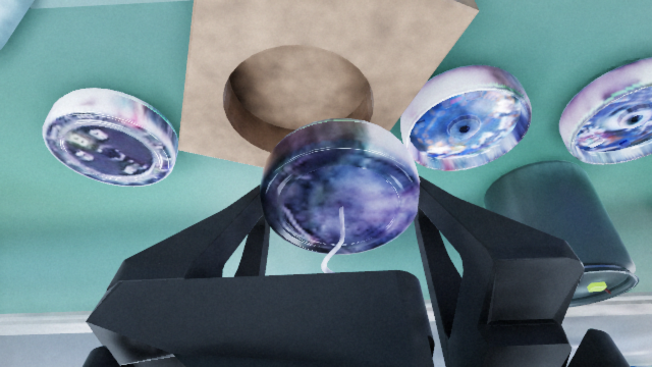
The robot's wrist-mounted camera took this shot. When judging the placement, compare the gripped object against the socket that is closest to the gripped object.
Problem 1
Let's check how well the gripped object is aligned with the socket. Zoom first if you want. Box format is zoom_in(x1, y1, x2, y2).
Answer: zoom_in(220, 0, 550, 330)
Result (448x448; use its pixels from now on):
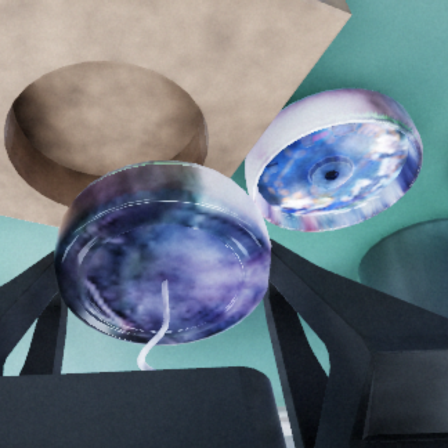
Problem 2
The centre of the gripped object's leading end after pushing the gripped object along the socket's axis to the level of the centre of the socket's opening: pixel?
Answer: x=157, y=169
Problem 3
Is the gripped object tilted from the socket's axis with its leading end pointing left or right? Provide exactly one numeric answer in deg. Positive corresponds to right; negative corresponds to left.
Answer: 1.1
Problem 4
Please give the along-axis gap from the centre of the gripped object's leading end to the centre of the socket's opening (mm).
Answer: 31.7 mm
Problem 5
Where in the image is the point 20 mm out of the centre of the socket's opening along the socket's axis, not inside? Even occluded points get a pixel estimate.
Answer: x=106, y=194
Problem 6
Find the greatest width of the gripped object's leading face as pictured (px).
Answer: 200 px
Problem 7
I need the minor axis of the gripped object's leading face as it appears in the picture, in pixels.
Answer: 147 px
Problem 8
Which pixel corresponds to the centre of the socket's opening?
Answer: x=107, y=149
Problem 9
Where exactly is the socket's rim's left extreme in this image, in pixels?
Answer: x=5, y=150
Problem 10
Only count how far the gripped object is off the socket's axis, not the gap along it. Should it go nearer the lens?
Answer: Yes
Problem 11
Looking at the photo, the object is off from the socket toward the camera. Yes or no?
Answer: No
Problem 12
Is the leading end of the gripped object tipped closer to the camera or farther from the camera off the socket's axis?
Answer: Farther
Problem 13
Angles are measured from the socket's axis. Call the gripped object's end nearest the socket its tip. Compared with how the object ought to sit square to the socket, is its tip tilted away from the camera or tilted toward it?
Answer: Away from the camera
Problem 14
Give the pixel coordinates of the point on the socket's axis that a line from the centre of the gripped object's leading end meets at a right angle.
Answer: x=105, y=224
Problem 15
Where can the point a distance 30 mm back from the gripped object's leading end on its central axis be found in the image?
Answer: x=164, y=318
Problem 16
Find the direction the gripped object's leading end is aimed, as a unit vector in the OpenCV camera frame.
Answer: [0.00, -0.69, 0.73]
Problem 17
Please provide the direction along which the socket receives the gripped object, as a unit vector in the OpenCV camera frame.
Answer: [-0.02, -0.82, 0.58]
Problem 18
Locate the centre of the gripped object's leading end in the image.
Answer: x=161, y=242
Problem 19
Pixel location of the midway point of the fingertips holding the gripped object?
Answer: x=162, y=261
